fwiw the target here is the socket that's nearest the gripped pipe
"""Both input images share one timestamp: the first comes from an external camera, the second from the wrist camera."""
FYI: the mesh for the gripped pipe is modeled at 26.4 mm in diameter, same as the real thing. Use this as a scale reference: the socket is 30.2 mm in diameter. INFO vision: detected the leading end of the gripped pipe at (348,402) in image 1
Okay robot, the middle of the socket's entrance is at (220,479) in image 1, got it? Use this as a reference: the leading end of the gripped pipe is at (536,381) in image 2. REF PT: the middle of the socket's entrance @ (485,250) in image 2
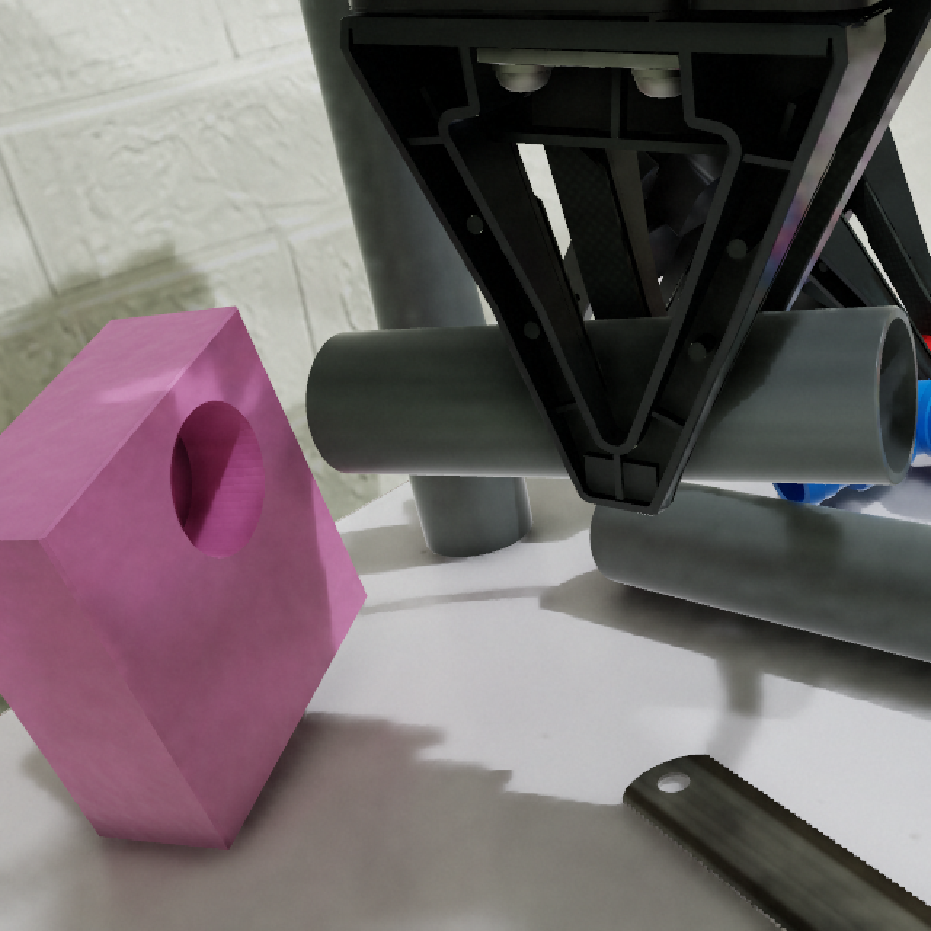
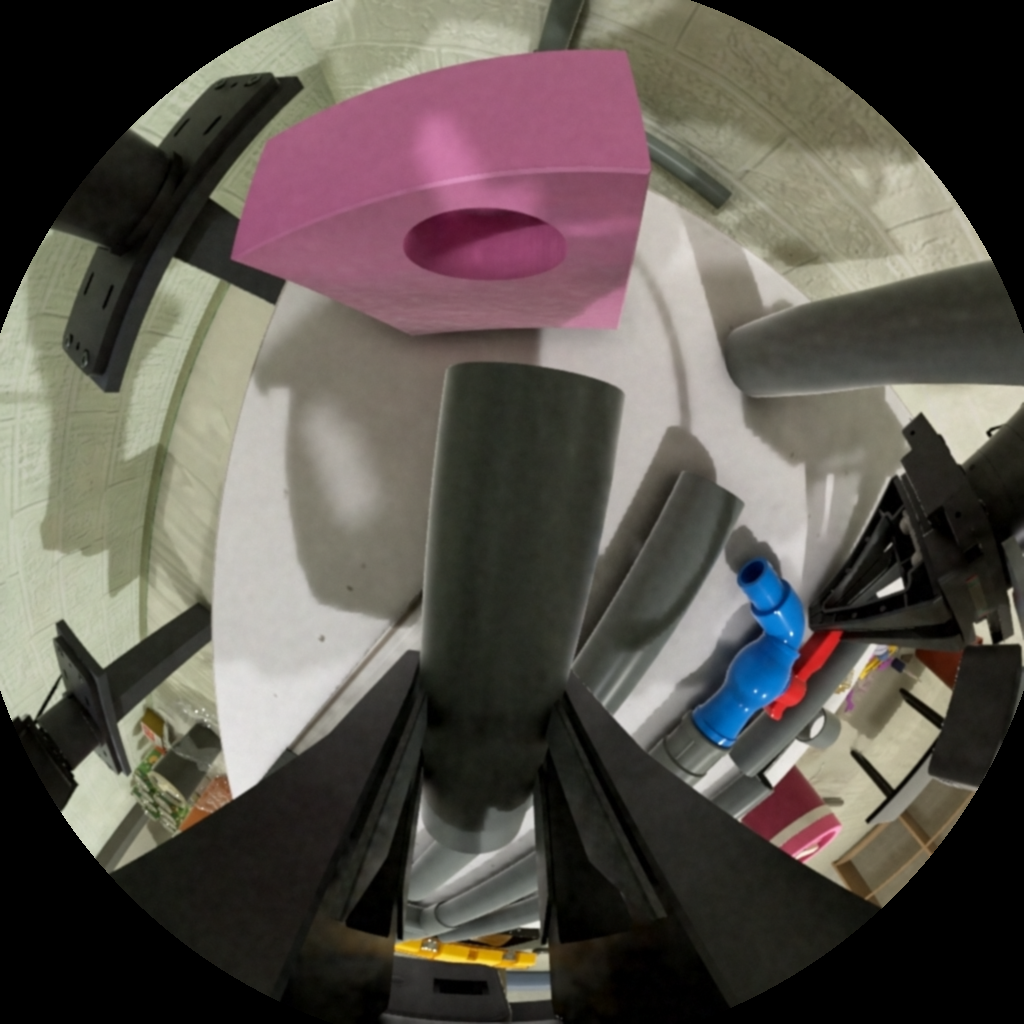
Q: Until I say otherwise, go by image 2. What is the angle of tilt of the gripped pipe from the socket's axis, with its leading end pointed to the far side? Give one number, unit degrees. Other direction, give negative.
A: -1
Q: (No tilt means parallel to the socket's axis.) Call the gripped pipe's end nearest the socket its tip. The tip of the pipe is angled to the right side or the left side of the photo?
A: It is angled to the right side.
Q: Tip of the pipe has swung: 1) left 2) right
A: 2
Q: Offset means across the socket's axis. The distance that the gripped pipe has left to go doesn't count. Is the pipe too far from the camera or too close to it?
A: Too close to the camera, by 10 mm.
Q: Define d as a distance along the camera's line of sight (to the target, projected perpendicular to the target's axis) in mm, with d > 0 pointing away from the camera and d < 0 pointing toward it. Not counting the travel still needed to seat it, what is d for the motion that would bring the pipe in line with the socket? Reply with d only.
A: 10
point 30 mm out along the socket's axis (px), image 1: (355,473)
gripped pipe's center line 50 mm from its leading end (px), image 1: (591,399)
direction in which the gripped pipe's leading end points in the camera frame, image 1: [-0.86, -0.01, 0.52]
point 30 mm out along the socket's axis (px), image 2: (479,405)
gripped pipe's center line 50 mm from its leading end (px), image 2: (493,673)
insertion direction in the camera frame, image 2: [0.03, -0.98, -0.21]
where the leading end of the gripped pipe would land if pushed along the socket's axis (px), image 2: (539,224)
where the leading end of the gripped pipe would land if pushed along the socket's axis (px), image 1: (229,411)
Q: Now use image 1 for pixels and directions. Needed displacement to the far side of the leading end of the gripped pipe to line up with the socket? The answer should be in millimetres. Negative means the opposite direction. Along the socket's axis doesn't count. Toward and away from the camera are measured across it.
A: -4
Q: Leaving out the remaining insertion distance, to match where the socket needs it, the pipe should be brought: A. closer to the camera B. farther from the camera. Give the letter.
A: A
